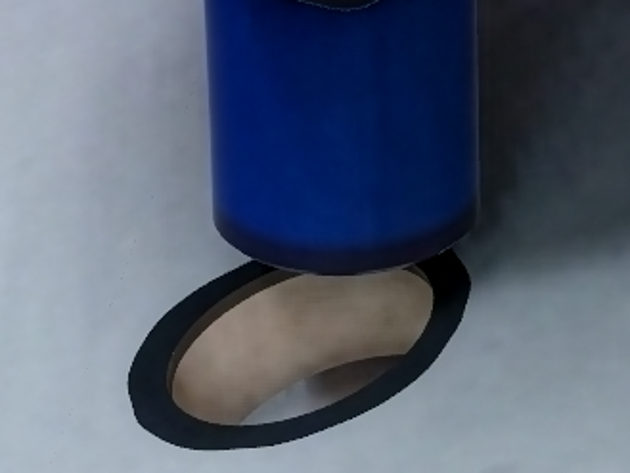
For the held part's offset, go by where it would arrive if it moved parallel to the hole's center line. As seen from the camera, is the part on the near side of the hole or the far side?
far
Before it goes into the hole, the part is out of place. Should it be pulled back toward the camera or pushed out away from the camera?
Pulled back
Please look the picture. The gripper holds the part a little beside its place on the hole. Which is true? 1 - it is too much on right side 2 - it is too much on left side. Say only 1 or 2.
1
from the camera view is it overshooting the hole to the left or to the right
to the right
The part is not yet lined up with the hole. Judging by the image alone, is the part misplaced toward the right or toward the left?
Toward the right
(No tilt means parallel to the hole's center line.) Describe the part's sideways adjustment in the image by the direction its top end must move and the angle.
Left, 18°
